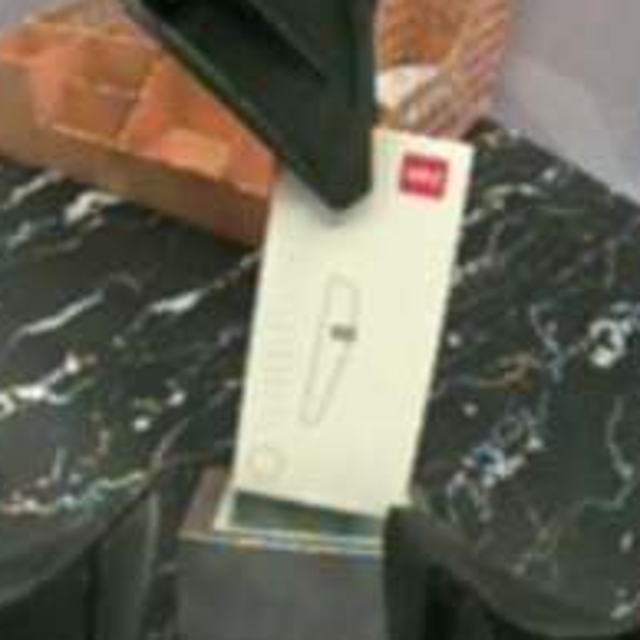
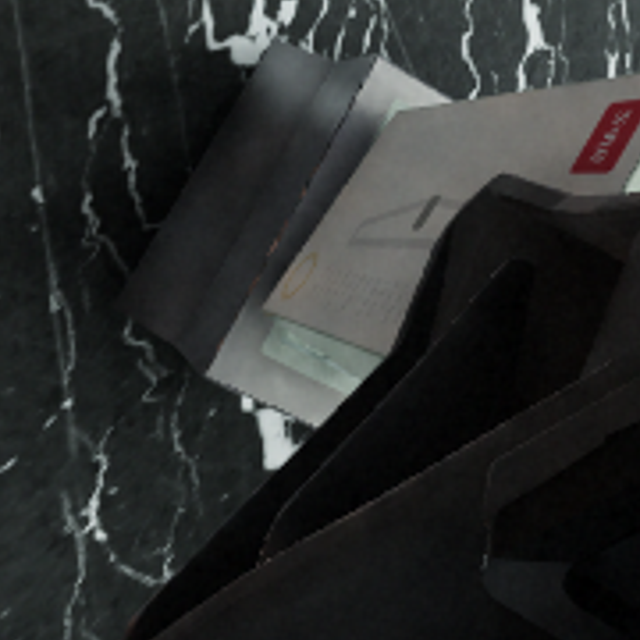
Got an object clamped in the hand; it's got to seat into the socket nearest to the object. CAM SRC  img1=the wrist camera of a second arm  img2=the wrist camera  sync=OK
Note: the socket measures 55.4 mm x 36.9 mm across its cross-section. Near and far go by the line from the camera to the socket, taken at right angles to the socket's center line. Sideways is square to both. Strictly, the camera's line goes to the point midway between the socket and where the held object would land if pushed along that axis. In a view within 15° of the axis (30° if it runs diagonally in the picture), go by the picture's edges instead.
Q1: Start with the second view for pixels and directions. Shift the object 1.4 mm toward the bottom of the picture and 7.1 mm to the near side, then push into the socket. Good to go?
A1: Not yet. That move goes the wrong way. Swing the object's tail end 2.9° toward the bottom of the picture, pivoting on its leading end. Twist it 7.5° counterclockwise, as seen from its tail end. Shift the object 1.4 mm toward the bottom of the picture and 7.1 mm to the far side. Then push it straight in.
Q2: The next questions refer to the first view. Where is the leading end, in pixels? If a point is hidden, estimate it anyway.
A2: [321, 485]
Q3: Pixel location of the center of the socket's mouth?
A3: [319, 510]
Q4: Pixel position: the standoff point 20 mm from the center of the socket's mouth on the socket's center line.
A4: [325, 451]
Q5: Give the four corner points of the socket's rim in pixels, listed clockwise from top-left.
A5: [238, 481], [397, 495], [412, 542], [226, 527]
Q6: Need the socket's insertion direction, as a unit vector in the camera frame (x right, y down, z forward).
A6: [-0.10, 0.97, 0.24]
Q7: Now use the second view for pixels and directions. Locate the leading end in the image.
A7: [389, 249]
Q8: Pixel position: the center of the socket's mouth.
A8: [407, 262]
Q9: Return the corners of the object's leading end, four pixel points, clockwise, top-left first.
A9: [396, 109], [505, 195], [382, 396], [258, 310]
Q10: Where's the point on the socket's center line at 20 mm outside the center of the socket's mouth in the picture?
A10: [439, 272]
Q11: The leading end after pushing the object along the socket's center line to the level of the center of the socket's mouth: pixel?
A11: [381, 247]
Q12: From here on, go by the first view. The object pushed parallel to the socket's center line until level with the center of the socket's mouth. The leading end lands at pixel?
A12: [319, 501]
